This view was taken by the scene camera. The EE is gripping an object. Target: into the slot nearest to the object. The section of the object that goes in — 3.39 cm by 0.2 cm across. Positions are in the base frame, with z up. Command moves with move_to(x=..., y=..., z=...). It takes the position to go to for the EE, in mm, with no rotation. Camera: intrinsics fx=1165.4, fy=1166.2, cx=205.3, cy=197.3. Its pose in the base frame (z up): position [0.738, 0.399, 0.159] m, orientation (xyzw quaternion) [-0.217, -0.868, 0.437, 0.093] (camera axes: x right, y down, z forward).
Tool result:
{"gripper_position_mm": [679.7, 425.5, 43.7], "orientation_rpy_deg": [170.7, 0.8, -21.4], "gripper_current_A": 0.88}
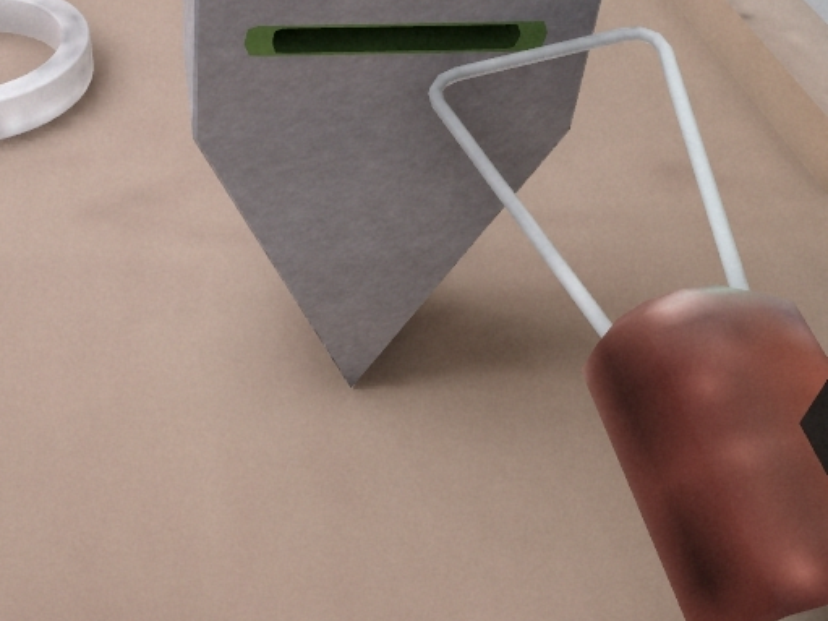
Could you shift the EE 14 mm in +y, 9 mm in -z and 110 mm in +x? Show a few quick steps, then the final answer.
Now at [679.7, 425.5, 43.7]
Move by [110.0, 14.0, -9.0]
x: 679.7 + 110.0 = 789.7
y: 425.5 + 14.0 = 439.5
z: 43.7 - 9.0 = 34.7
Answer: move_to(x=789.7, y=439.5, z=34.7)
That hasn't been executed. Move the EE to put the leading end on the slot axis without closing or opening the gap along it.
move_to(x=698.1, y=417.5, z=45.4)
